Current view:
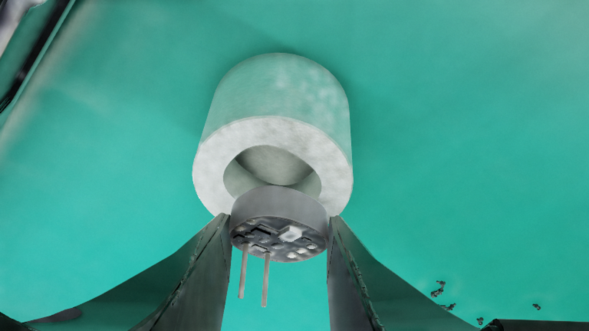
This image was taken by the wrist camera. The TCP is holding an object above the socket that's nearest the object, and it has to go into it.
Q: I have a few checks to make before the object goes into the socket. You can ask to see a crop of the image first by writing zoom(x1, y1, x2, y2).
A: zoom(160, 61, 430, 331)
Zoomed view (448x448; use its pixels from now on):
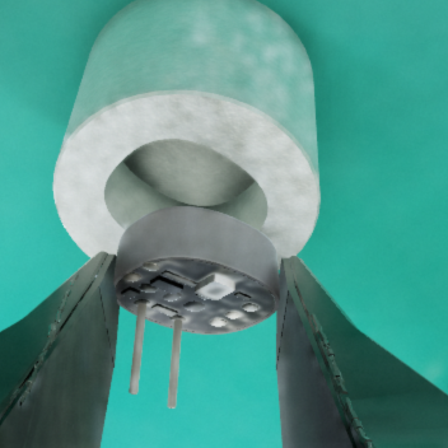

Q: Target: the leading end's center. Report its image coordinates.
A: (198, 244)

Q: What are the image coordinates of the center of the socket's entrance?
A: (186, 203)

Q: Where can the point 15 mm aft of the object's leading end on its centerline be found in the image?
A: (193, 324)

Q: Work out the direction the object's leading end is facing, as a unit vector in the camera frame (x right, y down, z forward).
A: [0.04, -0.82, 0.57]

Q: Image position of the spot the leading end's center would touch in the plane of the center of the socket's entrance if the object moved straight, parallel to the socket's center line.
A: (201, 216)

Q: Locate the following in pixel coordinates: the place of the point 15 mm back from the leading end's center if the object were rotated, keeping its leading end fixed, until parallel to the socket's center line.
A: (192, 309)

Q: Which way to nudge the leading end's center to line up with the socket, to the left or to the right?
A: Left

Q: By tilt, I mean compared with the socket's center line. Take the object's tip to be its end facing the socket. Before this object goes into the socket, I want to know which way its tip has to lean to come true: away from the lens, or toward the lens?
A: Away from the lens

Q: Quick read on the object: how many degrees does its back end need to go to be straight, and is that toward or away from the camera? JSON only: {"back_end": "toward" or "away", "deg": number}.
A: {"back_end": "toward", "deg": 16}

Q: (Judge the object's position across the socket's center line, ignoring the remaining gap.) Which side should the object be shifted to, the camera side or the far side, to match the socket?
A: The camera side, 2.6 mm.

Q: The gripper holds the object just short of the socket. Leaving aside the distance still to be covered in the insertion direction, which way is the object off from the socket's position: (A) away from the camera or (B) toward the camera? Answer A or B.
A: A
